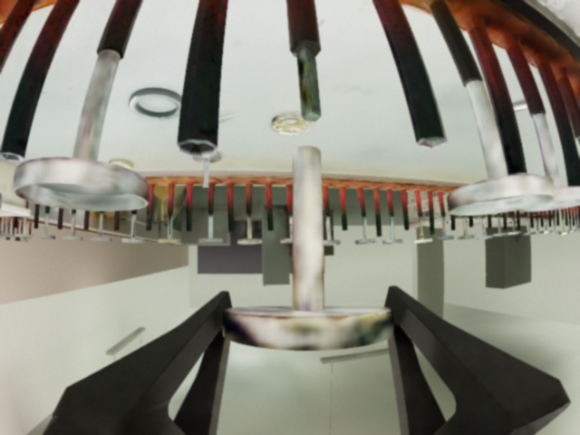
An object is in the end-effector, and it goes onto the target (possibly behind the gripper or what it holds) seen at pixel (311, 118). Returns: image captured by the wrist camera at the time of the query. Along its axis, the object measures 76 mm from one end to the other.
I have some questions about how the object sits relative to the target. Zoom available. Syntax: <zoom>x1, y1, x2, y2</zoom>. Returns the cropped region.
<zoom>250, 50, 390, 190</zoom>
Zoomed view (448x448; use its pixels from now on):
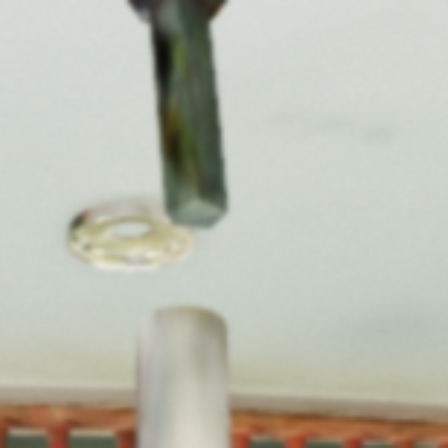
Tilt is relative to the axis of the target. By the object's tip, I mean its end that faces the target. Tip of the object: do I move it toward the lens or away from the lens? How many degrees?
Toward the lens, 8°
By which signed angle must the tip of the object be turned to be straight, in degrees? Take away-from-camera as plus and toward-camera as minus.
-8°
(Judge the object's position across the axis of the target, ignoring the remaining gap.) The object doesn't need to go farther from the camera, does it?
No, it doesn't.
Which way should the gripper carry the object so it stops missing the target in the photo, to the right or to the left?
It should carry it to the right.
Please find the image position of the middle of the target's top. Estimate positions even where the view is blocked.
(196, 218)
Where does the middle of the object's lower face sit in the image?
(181, 327)
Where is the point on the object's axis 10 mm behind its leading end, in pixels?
(182, 393)
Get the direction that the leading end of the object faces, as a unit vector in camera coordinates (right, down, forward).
[0.00, -0.97, 0.26]
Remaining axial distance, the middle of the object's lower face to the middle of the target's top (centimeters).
1.6 cm
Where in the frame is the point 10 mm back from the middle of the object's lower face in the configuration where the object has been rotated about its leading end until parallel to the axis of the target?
(183, 396)
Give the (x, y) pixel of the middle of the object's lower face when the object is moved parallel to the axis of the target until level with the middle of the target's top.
(177, 223)
